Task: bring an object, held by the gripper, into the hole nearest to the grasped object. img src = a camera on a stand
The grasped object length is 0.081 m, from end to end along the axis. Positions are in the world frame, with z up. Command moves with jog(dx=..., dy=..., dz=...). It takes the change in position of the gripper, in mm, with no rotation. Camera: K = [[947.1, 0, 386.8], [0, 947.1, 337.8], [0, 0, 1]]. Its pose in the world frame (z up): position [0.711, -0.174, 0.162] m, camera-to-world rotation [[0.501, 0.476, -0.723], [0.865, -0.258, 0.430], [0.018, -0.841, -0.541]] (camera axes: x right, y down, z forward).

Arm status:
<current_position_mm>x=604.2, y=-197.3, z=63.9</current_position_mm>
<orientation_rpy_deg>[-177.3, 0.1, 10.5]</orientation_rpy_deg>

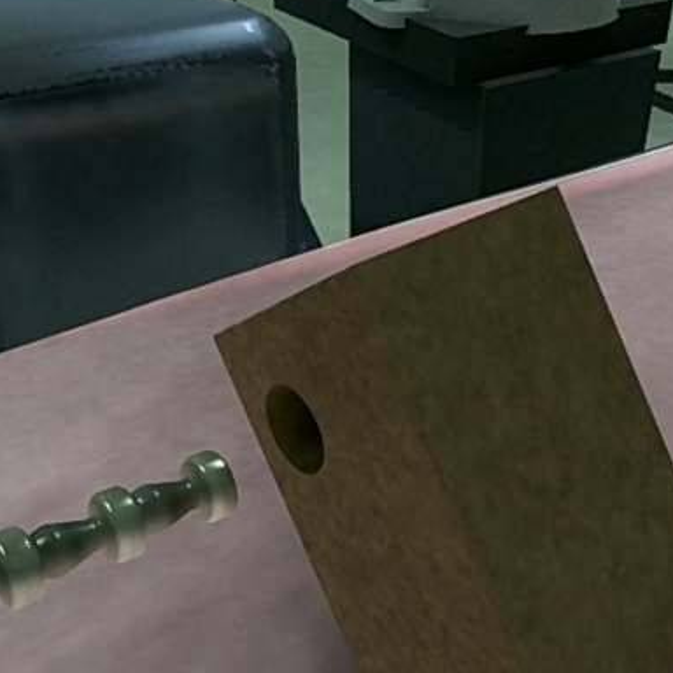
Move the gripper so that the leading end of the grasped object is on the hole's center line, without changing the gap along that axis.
jog(dx=-0.7, dy=-0.1, dz=2.4)
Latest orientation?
[-177.3, 0.1, 10.5]
